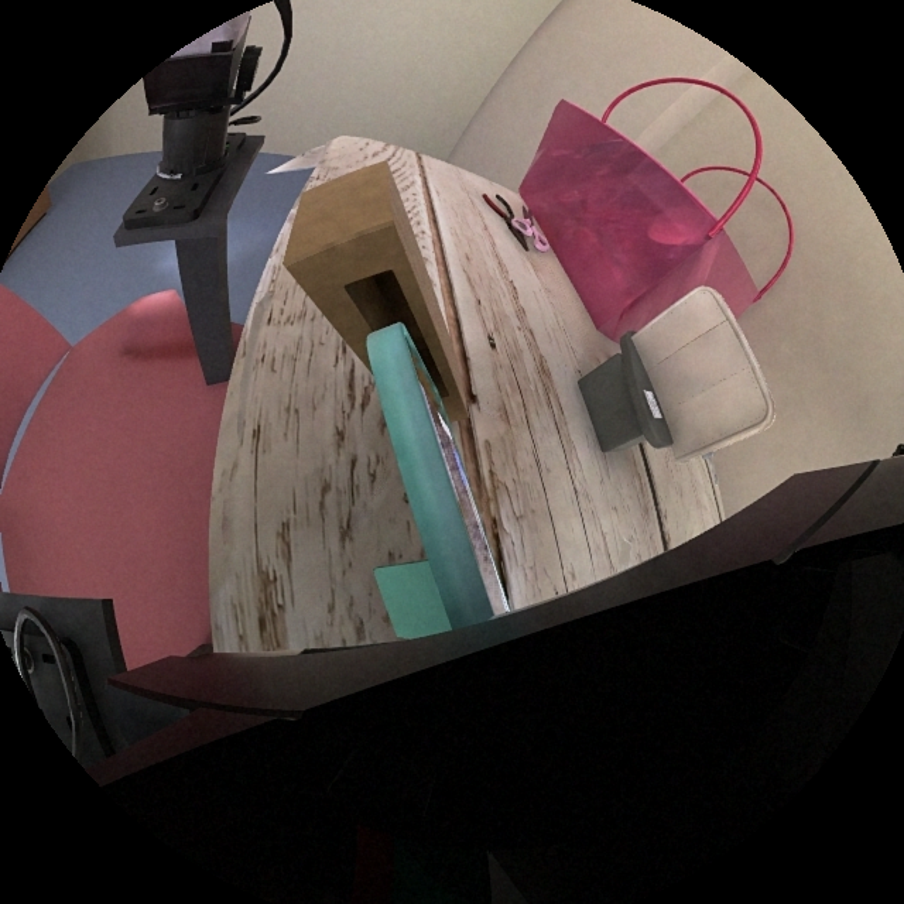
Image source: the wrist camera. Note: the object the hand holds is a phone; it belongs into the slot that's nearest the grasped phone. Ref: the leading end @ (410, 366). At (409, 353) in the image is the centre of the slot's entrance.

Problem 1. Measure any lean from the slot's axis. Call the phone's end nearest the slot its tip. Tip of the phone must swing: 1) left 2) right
2
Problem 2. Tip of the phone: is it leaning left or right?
Left.
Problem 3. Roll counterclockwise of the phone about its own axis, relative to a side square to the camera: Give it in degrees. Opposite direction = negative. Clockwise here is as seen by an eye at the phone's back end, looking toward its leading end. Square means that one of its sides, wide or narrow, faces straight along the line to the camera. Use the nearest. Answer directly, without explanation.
6
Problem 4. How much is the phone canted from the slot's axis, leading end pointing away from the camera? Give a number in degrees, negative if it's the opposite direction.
-7
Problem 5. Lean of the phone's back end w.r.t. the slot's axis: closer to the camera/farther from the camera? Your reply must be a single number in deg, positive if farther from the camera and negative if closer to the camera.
7
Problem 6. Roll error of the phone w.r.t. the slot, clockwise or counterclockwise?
Clockwise
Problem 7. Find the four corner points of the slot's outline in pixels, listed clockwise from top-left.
(341, 286), (392, 268), (449, 395), (420, 403)
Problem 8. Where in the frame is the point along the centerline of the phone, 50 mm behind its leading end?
(452, 500)
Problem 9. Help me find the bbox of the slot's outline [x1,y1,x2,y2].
[341, 268, 449, 403]
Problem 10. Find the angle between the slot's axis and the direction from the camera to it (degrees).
55°
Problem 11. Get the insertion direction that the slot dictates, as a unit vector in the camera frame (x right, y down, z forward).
[-0.17, -0.94, 0.30]
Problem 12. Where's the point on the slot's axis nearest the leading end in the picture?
(411, 366)
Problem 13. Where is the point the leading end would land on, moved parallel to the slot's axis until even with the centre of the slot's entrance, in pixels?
(408, 353)
